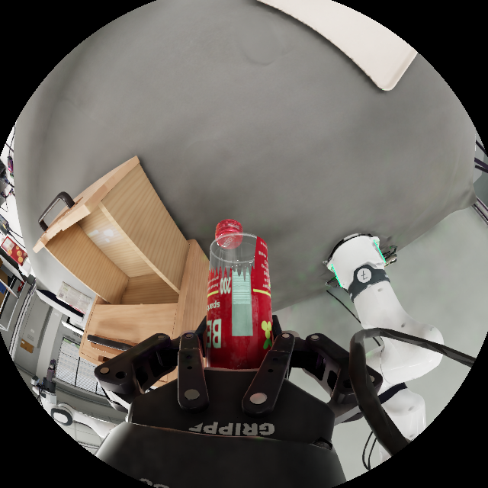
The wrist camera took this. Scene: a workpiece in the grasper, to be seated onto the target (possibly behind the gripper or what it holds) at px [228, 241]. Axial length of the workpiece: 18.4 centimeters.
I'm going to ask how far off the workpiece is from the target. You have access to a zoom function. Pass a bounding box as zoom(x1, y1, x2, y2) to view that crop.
zoom(190, 200, 340, 350)
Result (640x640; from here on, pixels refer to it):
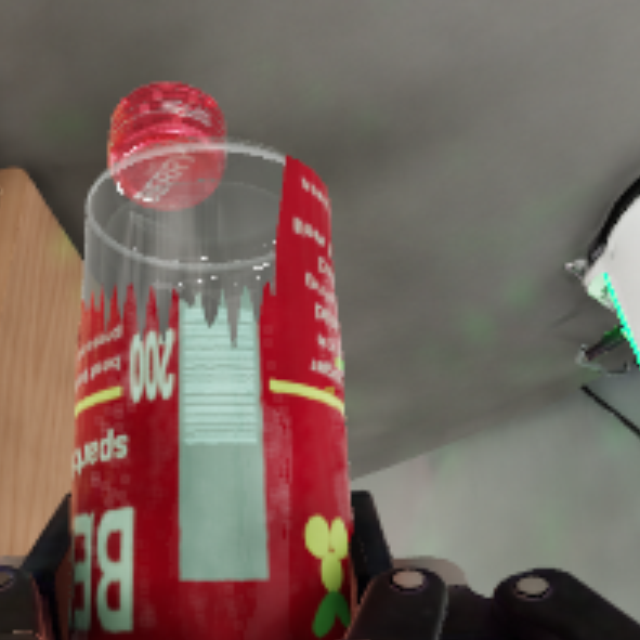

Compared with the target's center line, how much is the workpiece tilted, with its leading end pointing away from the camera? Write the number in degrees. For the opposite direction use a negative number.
-11

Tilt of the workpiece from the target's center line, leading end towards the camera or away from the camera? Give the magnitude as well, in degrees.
Towards, 11 degrees

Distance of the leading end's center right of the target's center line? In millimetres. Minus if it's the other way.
9.4

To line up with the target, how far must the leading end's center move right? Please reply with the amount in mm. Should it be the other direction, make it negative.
-9.4

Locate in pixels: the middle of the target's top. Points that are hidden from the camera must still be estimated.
(166, 176)

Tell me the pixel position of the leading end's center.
(207, 198)

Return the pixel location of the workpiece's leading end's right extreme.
(316, 199)

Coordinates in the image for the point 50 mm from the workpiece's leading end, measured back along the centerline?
(208, 414)

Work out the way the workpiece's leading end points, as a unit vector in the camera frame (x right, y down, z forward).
[-0.02, -0.84, 0.54]

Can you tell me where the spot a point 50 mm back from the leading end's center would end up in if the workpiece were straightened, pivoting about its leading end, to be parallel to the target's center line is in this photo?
(208, 395)

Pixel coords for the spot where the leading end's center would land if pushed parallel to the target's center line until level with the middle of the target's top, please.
(206, 177)
